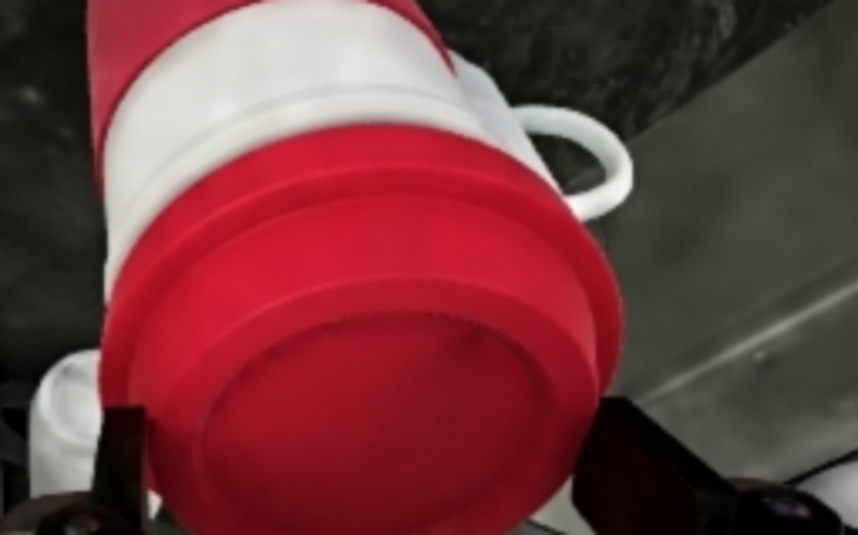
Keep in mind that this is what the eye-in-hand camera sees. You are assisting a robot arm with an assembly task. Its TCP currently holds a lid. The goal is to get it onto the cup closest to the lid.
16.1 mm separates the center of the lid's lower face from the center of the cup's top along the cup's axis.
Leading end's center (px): (346, 340)
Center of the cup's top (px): (322, 286)
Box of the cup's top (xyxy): [109, 114, 536, 407]
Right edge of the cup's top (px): (536, 214)
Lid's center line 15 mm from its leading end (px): (358, 394)
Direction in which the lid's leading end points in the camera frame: [-0.04, -0.66, 0.75]
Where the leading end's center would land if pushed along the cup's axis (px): (325, 278)
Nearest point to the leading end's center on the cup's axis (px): (342, 347)
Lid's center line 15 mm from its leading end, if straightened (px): (367, 403)

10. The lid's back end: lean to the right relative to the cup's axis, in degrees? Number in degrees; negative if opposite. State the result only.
-4

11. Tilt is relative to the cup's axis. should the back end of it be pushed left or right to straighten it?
right

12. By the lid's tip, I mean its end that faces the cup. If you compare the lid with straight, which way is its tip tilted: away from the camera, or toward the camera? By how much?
Away from the camera, 14 degrees

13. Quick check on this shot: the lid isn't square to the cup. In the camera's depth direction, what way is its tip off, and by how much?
Away from the camera, 14°

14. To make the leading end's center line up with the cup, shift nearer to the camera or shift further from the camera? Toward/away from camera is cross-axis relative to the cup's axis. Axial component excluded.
Further
